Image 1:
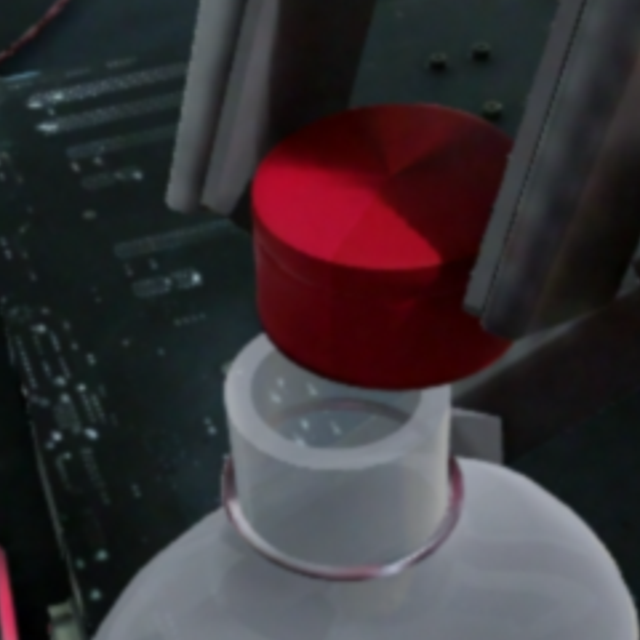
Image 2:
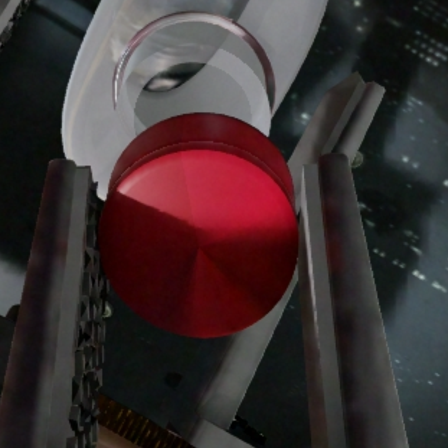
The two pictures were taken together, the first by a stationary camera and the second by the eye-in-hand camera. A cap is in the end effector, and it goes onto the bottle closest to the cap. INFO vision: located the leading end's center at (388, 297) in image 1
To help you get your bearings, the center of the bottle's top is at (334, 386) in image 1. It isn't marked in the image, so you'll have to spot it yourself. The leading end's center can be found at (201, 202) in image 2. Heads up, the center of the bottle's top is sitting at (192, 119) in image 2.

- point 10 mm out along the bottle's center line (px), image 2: (191, 138)

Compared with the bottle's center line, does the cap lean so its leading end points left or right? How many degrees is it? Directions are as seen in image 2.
right, 1°
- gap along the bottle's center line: 3 mm
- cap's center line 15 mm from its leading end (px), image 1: (389, 197)
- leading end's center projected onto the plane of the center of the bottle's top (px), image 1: (388, 317)
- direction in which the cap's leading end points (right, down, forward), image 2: [0.06, -0.27, 0.96]

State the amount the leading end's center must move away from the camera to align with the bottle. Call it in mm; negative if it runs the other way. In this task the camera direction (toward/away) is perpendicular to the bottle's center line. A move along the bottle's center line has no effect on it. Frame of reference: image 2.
-13

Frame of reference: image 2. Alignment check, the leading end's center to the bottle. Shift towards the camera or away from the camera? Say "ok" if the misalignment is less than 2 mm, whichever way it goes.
towards
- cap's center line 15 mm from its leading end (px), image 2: (199, 239)
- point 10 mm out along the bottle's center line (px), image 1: (331, 323)
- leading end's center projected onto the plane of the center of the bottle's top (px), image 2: (202, 195)
